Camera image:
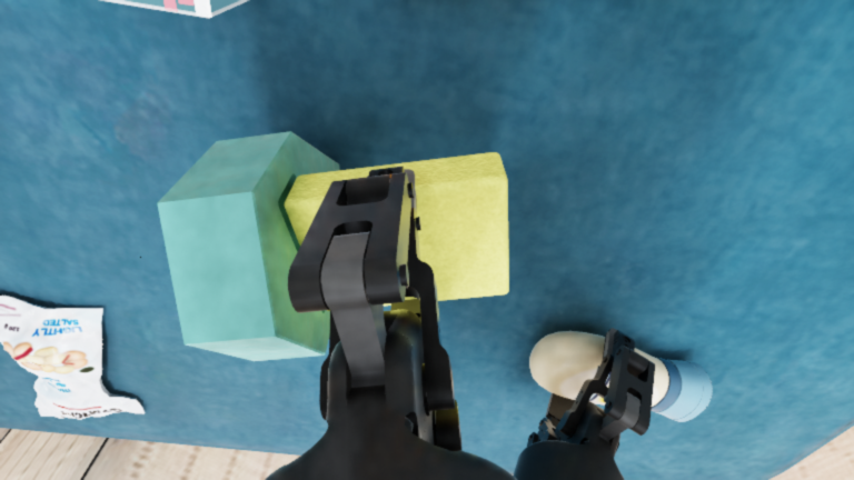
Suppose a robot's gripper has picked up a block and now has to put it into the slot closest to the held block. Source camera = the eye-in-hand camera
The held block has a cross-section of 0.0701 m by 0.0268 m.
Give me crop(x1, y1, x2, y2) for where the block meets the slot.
crop(200, 50, 560, 410)
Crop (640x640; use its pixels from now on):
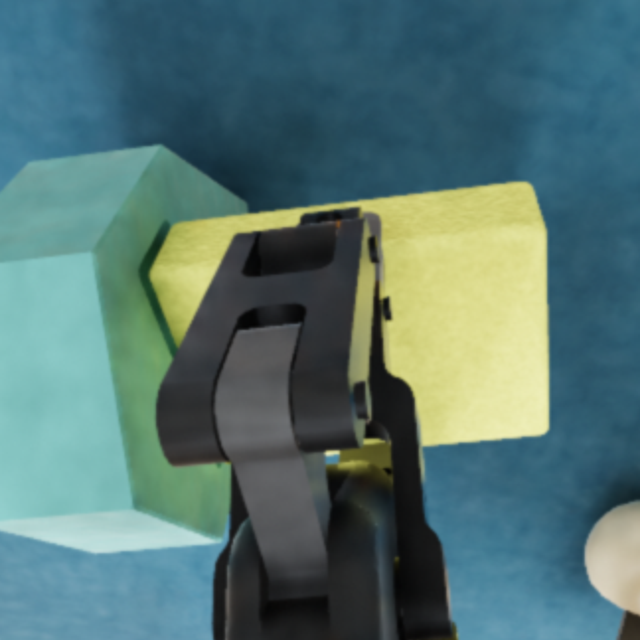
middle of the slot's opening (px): (194, 350)
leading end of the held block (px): (196, 350)
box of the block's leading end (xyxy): [143, 221, 236, 467]
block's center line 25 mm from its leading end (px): (282, 341)
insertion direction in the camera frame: [-0.99, 0.10, 0.09]
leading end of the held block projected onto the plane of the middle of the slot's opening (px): (191, 351)

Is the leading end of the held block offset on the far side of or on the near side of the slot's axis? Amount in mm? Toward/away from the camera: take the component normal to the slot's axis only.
2.3 mm to the near side

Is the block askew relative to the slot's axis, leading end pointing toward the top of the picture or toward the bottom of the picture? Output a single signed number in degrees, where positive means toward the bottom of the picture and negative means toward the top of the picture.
0.0

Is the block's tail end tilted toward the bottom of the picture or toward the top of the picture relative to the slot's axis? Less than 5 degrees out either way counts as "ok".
ok
